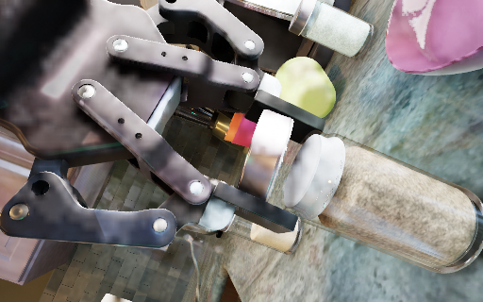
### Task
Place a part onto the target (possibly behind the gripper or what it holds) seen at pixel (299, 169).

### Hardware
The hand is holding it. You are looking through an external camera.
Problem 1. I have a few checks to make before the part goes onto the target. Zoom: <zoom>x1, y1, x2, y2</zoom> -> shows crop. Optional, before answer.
<zoom>210, 80, 370, 240</zoom>
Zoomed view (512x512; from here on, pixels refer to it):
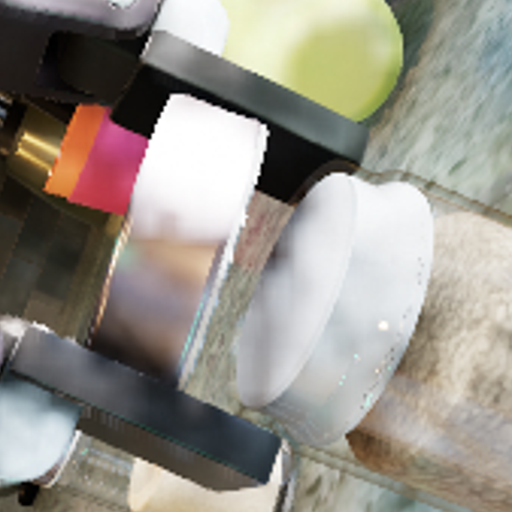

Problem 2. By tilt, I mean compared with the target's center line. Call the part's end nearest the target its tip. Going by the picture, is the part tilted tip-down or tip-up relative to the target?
tip-up

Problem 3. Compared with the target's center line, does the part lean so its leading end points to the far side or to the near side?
Near side

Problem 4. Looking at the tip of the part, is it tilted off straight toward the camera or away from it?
Toward

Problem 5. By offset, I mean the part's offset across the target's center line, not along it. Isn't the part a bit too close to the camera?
No

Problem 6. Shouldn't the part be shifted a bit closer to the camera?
Yes

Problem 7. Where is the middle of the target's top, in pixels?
[284, 286]

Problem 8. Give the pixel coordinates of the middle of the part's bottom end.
[218, 271]

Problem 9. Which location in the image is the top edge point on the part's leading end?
[266, 126]

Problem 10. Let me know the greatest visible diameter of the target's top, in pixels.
277 px

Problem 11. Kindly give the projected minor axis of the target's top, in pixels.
83 px

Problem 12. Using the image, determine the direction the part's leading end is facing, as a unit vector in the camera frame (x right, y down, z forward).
[0.95, 0.31, -0.08]

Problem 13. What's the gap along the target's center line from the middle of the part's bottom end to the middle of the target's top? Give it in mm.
9.3 mm

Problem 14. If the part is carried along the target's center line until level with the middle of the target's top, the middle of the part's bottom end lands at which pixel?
[275, 294]
